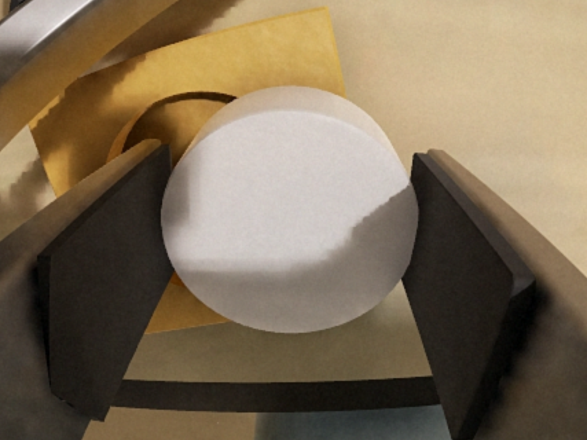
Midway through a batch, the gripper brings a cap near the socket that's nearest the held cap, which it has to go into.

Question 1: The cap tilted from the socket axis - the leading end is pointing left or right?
left
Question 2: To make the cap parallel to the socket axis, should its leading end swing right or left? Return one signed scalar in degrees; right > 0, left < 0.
+2
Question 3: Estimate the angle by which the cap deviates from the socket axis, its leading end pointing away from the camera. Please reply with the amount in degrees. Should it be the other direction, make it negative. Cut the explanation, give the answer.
-4
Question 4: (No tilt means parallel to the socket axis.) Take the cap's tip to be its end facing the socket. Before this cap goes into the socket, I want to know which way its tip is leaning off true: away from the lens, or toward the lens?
Toward the lens
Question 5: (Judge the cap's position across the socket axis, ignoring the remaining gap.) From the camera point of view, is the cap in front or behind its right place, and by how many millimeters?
In front, 9.4 mm
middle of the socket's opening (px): [203, 200]
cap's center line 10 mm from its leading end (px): [290, 215]
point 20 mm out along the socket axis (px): [185, 237]
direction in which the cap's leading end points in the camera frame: [0.02, -0.57, 0.82]
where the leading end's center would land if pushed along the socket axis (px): [291, 190]
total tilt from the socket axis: 5°
